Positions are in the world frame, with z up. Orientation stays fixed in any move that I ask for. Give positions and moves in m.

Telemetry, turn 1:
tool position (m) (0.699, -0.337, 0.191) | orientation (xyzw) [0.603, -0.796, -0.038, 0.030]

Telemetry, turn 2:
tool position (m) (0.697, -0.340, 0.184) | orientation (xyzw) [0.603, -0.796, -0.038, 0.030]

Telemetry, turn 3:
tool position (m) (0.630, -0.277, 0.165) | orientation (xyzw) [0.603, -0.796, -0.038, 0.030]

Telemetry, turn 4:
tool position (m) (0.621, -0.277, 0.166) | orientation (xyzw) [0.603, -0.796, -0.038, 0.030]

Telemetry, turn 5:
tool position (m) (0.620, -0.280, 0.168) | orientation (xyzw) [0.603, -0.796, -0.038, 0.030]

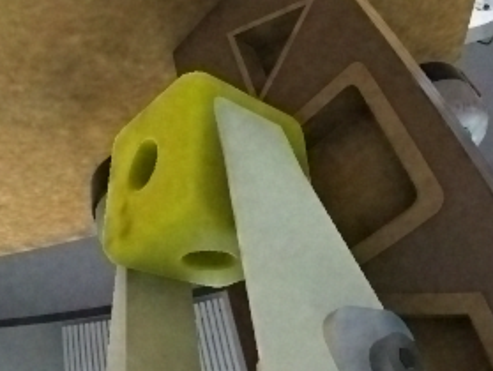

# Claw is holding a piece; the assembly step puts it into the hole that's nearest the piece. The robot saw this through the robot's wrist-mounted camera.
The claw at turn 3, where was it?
(0.630, -0.277, 0.165)
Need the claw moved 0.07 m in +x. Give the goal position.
(0.690, -0.280, 0.168)
